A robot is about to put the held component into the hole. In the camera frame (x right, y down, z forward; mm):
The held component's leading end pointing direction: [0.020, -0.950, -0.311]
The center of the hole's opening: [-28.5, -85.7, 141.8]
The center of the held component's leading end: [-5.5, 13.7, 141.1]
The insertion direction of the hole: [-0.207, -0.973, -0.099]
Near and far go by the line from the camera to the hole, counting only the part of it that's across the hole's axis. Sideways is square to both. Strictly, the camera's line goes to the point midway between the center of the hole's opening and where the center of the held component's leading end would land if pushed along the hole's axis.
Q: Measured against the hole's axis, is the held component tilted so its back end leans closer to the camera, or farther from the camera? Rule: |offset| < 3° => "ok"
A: Farther
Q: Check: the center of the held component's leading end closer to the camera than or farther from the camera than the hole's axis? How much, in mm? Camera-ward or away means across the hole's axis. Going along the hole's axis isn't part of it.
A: Closer, 10.9 mm
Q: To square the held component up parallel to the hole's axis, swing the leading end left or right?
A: Left
